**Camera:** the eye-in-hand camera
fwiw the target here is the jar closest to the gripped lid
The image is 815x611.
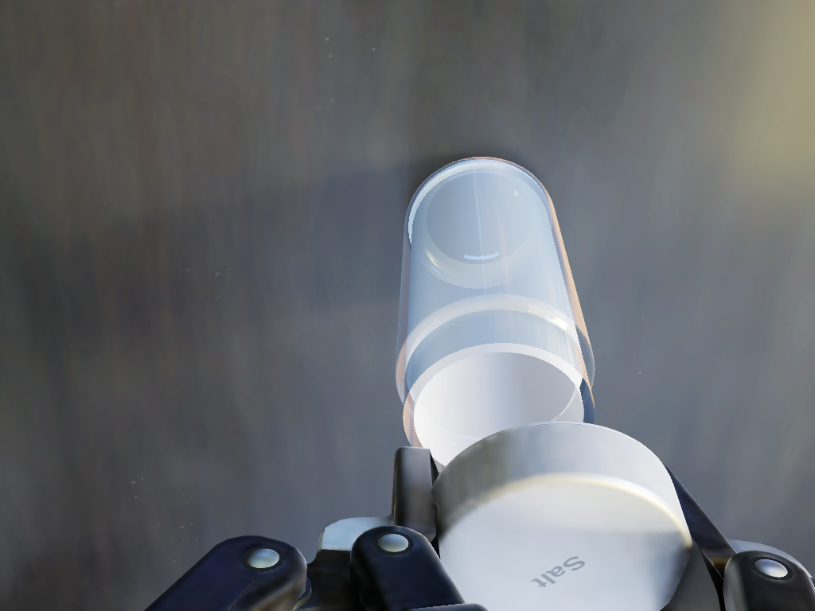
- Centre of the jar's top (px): (494, 383)
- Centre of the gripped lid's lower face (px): (548, 510)
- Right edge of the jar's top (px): (593, 372)
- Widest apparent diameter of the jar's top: 194 px
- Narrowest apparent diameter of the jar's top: 149 px
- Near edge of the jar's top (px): (483, 304)
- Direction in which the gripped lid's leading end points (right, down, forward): [0.02, -0.57, 0.82]
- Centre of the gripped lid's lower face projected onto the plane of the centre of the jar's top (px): (530, 386)

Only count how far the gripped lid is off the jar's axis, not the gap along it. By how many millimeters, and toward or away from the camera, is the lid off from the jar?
1.8 mm away from the camera.

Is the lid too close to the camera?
No.

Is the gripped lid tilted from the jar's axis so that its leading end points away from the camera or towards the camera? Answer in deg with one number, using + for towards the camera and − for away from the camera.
0
